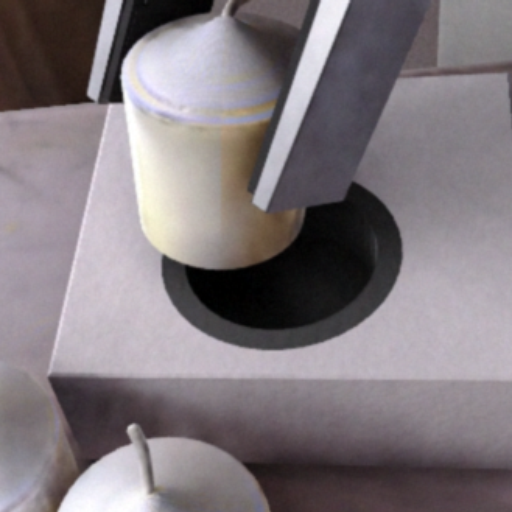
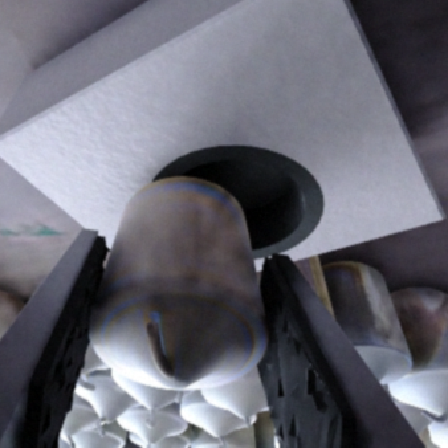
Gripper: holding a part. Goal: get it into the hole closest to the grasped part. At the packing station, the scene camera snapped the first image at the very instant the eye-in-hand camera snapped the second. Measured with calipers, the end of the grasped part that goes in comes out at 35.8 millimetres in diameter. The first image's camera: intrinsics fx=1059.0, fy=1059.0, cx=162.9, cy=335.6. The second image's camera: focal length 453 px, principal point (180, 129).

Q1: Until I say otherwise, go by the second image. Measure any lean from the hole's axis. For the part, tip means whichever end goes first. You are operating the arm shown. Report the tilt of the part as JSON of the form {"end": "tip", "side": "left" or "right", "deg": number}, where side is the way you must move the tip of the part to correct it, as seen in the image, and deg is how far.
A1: {"end": "tip", "side": "right", "deg": 1.7}
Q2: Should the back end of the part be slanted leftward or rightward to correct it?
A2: It should be slanted leftward.
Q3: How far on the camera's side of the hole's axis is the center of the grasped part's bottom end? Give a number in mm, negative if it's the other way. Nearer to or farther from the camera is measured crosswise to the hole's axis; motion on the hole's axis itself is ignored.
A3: -1.2
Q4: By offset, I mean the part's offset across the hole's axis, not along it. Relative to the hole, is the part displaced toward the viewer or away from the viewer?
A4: Away from the viewer
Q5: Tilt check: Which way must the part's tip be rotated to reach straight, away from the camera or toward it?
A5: The tip must be rotated 8.6° toward the camera.
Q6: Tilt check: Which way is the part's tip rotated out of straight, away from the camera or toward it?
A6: The tip is rotated 8.6° away from the camera.
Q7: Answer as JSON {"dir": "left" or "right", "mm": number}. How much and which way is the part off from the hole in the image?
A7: {"dir": "left", "mm": 13.8}
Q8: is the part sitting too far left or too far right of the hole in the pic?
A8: too far left
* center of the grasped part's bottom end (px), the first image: (221, 220)
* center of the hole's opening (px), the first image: (279, 252)
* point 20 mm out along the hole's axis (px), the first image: (271, 184)
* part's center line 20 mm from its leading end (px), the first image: (220, 143)
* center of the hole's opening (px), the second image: (233, 210)
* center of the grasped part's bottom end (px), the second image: (183, 220)
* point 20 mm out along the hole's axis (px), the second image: (234, 272)
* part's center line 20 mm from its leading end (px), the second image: (180, 277)
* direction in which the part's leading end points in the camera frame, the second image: [0.05, -0.53, 0.85]
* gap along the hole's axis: 3.6 mm
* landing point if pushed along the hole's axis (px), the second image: (184, 210)
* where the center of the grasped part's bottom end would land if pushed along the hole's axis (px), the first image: (223, 231)
